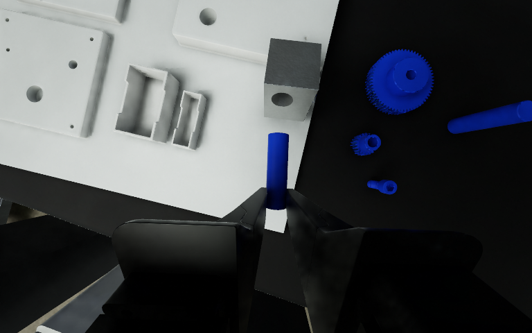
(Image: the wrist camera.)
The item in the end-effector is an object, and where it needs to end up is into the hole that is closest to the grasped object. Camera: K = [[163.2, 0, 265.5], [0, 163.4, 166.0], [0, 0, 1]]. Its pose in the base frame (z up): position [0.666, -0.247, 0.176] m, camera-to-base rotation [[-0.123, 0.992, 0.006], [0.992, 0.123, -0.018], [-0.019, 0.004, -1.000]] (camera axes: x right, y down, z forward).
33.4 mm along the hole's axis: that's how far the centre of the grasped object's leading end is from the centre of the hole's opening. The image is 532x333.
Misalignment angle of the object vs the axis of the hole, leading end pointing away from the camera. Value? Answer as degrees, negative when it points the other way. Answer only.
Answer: -12.8
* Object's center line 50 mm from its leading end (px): x=275, y=207
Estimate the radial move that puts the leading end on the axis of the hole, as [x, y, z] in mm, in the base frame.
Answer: [2.3, 0.0, -9.6]
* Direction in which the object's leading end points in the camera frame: [0.04, -1.00, 0.01]
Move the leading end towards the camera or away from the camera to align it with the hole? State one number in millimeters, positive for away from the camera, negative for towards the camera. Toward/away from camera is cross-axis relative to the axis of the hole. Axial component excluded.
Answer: 10
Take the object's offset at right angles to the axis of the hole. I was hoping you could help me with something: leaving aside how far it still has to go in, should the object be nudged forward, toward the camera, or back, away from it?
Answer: back
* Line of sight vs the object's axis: 78.2°
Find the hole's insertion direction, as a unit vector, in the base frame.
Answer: [-0.97, 0.00, -0.23]
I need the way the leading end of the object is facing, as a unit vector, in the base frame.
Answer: [-1.00, -0.08, -0.01]
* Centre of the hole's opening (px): x=282, y=100
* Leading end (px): x=278, y=134
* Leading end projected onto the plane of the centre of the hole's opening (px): x=283, y=91
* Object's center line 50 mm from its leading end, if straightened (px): x=269, y=209
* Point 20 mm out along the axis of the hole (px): x=279, y=123
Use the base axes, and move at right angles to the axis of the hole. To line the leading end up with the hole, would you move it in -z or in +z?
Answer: -z
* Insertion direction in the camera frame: [0.12, -0.97, 0.22]
